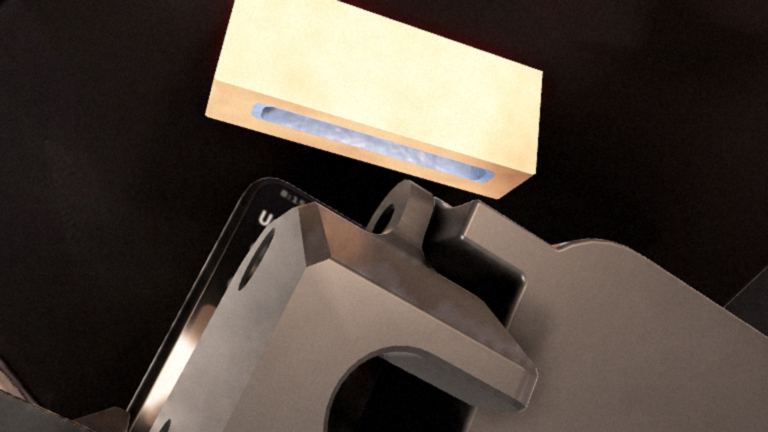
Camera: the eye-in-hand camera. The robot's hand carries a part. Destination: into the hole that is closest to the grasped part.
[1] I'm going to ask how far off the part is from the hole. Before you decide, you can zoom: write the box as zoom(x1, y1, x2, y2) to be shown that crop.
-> zoom(170, 0, 580, 410)
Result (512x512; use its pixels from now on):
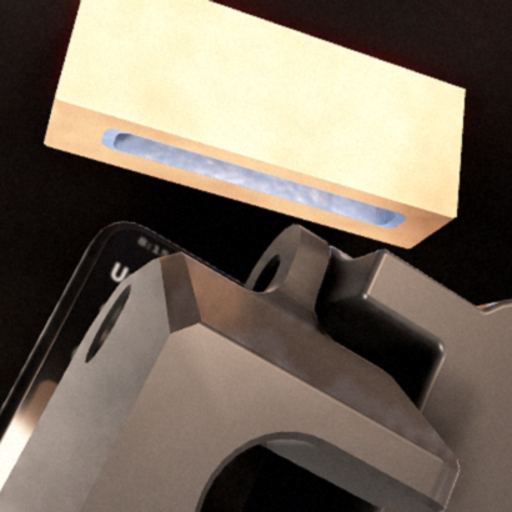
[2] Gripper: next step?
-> Tilt the part's rear end 11° right and 10° away from the camera, pivoting on its leading end. Turn it 6° counterclockwise, as seen from its rear end. Then push it straight in.
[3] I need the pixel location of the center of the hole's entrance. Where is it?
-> [259, 181]
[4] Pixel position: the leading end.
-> [241, 288]
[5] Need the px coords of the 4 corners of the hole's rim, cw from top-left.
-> [118, 130], [399, 213], [383, 226], [111, 148]
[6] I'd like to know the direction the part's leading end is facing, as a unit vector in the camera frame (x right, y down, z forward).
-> [0.31, -0.80, 0.52]
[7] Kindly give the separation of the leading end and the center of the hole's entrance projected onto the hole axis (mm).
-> 30.0 mm
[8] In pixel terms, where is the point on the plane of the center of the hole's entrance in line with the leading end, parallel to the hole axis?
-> [258, 182]
